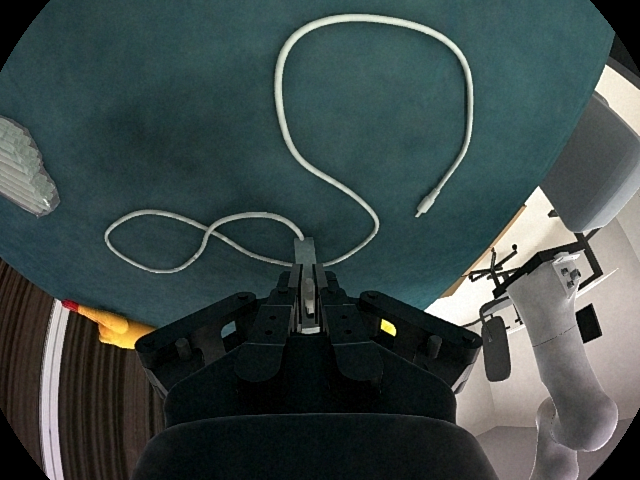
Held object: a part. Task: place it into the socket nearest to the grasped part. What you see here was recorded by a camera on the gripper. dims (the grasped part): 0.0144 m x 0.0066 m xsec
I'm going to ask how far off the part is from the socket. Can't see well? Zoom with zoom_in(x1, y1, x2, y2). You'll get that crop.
zoom_in(280, 240, 380, 340)
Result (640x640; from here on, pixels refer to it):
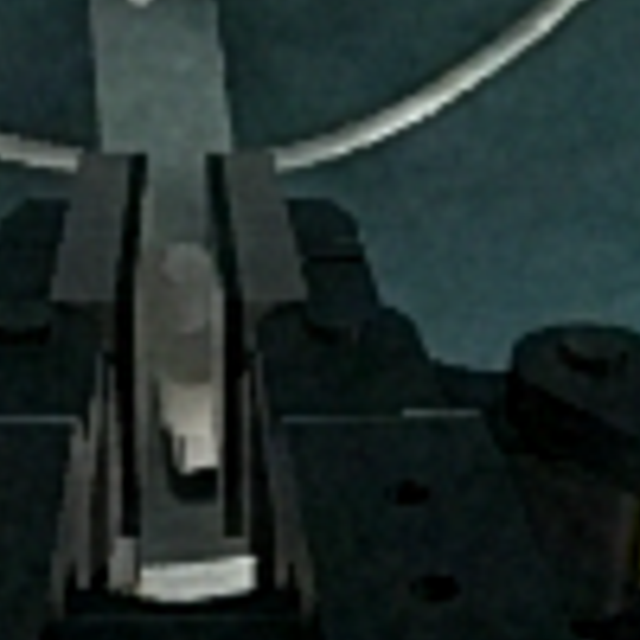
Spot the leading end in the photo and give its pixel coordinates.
(186, 416)
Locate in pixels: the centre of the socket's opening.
(201, 428)
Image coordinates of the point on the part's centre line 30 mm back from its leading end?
(185, 297)
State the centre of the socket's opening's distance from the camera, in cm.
17.6 cm
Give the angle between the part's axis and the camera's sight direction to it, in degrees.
21.1 deg
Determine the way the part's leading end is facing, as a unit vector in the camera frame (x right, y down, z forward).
[-0.04, 0.59, 0.81]
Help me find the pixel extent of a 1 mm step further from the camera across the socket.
8.6
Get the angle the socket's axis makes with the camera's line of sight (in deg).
18.9 deg
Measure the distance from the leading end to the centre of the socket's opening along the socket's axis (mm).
3.7 mm
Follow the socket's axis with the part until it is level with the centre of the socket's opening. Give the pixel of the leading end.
(187, 427)
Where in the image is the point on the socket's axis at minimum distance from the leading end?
(200, 417)
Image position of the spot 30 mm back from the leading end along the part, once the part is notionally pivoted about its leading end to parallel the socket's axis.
(179, 307)
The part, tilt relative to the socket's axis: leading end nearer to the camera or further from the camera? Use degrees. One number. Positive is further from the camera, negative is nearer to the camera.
-1.7
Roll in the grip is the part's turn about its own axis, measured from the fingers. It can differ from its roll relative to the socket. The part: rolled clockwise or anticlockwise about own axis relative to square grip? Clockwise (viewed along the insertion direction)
anticlockwise
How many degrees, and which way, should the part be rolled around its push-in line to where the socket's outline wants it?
8.0° clockwise.
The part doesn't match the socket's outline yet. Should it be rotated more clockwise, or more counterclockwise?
It should be rotated more clockwise.
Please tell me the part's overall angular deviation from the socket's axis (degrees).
2.1 deg
